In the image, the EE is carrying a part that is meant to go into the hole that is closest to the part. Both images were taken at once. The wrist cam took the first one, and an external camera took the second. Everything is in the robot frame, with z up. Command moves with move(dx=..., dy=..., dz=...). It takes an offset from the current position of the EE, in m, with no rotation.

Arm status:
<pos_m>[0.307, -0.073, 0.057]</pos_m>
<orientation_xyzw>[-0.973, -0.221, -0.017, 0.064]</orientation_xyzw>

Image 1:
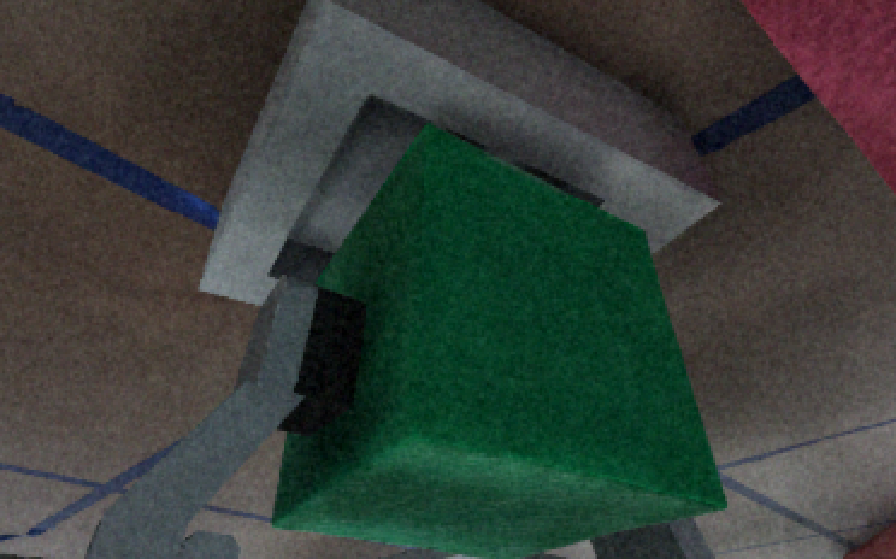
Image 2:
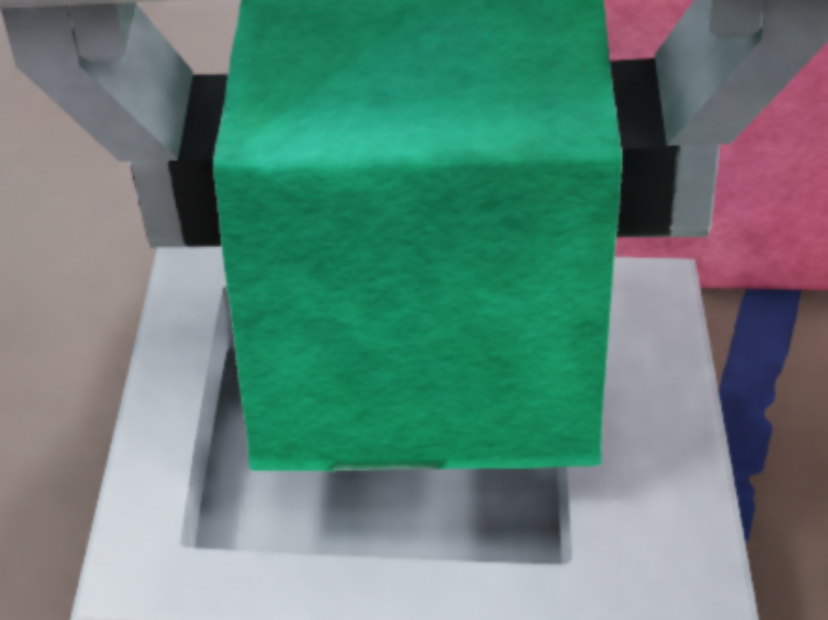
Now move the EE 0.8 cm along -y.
move(dx=0.000, dy=-0.008, dz=0.000)

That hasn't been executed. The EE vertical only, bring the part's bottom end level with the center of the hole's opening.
move(dx=0.000, dy=0.000, dz=-0.008)
